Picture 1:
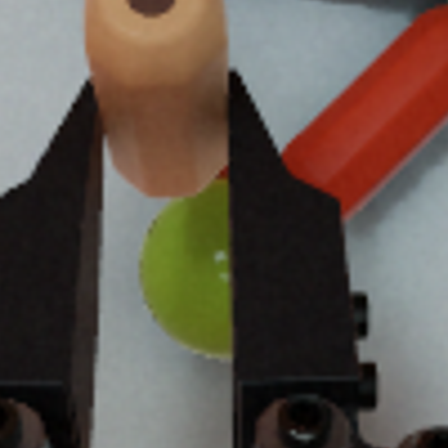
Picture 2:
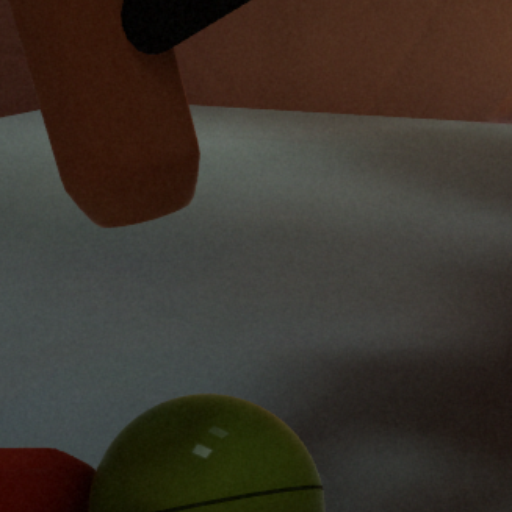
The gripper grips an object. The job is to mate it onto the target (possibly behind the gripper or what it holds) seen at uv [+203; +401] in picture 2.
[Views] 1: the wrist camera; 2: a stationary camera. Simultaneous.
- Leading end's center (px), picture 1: [178, 216]
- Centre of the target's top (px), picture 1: [212, 252]
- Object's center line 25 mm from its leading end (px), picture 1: [171, 162]
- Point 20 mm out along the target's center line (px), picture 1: [188, 231]
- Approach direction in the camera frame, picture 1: [0.25, 0.34, 0.91]
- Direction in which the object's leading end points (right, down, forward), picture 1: [0.08, 0.47, 0.88]
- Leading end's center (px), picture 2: [196, 402]
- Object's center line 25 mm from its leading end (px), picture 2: [148, 225]
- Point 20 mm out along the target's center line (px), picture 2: [199, 265]
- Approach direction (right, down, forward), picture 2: [0.01, 0.94, 0.34]
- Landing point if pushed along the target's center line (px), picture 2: [197, 423]
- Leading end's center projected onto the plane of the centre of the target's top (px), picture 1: [182, 220]
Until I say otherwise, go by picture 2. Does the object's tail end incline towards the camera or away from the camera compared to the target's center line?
Away
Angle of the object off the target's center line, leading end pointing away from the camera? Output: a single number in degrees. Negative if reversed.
-2
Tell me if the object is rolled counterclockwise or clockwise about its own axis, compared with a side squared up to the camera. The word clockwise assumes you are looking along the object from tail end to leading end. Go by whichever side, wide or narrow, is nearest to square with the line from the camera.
Clockwise
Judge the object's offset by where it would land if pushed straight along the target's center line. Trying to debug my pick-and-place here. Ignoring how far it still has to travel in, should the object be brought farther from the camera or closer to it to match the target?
Farther
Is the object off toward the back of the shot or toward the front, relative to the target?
Toward the front
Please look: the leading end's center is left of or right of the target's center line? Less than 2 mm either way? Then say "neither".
neither
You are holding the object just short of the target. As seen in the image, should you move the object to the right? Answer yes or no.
Yes
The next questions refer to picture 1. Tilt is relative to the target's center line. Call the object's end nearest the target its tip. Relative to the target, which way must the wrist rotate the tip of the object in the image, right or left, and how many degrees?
Right, 10 degrees
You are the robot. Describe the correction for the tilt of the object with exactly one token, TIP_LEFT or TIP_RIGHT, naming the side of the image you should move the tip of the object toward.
TIP_RIGHT
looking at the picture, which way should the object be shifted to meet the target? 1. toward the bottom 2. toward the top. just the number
1
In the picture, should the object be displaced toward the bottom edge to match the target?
Yes
